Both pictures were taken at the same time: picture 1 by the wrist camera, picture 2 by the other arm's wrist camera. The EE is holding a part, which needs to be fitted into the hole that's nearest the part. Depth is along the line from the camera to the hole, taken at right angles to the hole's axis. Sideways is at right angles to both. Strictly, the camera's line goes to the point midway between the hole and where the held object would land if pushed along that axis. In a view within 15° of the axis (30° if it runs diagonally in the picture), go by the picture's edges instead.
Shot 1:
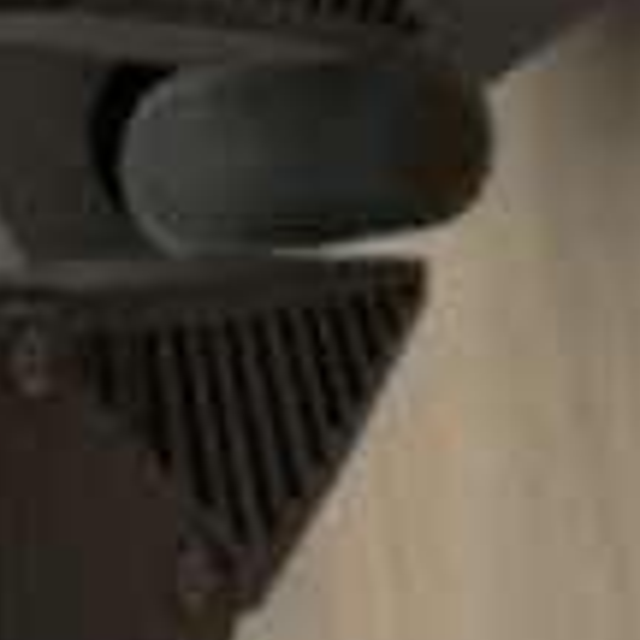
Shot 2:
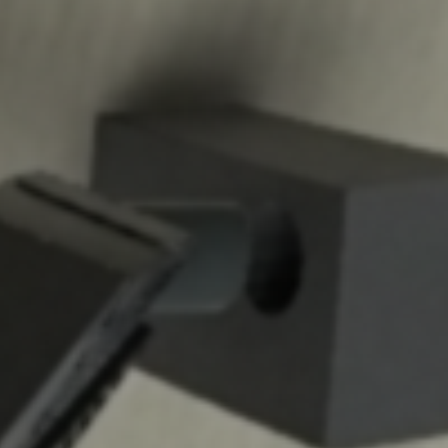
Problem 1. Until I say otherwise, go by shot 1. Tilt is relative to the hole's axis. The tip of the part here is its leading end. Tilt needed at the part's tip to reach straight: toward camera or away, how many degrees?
Away, 13°
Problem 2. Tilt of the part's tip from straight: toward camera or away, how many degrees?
Toward, 13°
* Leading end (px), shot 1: (193, 164)
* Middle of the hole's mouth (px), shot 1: (176, 137)
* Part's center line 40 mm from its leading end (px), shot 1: (430, 163)
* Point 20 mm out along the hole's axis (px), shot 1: (240, 137)
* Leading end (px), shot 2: (233, 256)
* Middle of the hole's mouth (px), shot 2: (270, 259)
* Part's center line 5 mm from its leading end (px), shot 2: (200, 255)
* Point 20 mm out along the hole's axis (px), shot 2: (149, 272)
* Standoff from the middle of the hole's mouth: 7.5 mm
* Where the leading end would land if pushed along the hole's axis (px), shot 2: (278, 251)
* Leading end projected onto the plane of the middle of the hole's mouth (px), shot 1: (170, 163)
